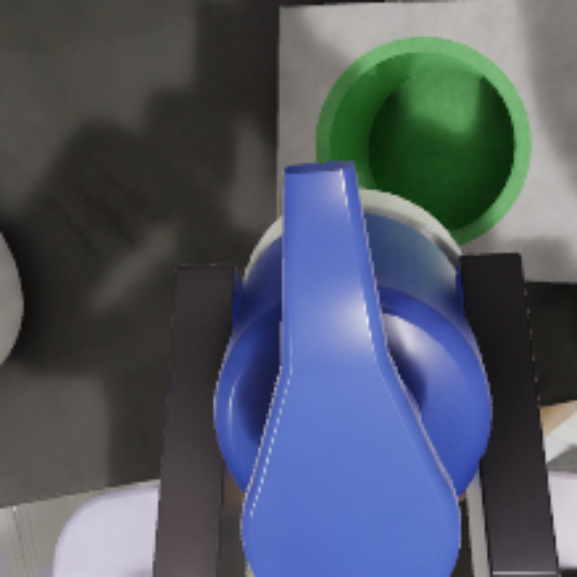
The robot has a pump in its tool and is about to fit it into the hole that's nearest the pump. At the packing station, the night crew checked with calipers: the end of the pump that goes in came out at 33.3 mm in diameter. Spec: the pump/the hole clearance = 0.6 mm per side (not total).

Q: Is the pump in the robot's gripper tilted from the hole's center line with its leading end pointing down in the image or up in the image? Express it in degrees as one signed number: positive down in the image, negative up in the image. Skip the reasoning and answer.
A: -14
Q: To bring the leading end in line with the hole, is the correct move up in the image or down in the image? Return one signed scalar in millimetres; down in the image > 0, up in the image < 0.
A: -23.6
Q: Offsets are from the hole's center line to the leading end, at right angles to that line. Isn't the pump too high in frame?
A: No
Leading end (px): (358, 294)
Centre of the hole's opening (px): (420, 144)
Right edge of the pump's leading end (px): (471, 287)
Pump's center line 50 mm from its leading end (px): (356, 470)
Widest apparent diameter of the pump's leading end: 225 px
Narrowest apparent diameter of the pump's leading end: 206 px
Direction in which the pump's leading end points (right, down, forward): [0.03, -0.24, 0.97]
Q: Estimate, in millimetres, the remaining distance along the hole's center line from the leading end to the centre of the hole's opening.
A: Can't tell exactly from nearly end-on: roughly 26 to 46 mm. A side view would help.
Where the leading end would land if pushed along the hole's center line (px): (414, 272)
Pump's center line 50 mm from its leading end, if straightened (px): (228, 344)
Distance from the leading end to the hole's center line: 23.6 mm
